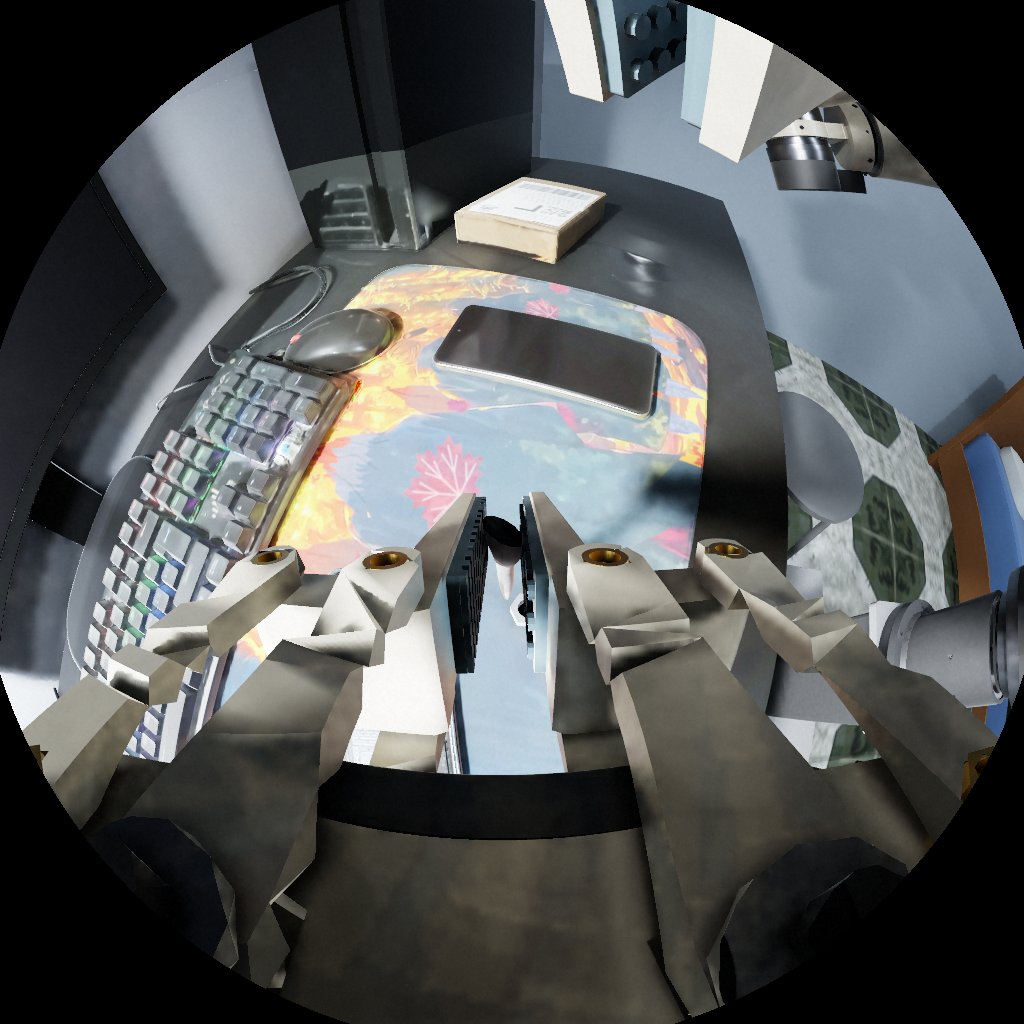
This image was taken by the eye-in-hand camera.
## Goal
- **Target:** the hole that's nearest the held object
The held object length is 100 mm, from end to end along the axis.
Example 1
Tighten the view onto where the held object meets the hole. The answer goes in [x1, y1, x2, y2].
[460, 540, 570, 650]
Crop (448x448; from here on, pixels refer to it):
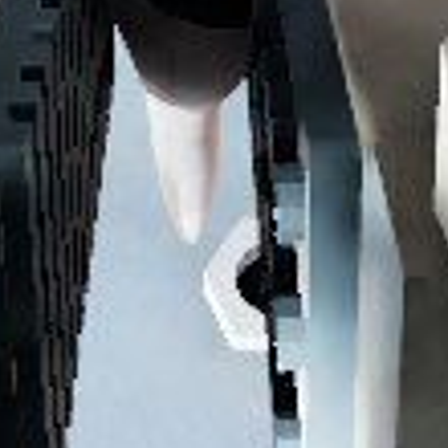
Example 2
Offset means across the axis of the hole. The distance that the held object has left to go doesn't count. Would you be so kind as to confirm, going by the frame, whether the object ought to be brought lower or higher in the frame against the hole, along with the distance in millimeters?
Lower, 6.1 mm
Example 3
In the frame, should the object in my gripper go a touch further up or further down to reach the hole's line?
down
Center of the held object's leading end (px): (191, 228)
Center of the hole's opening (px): (273, 277)
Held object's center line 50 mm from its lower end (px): (186, 143)
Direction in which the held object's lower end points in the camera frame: [0.00, 0.37, 0.93]
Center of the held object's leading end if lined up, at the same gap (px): (273, 276)
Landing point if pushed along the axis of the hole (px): (191, 229)
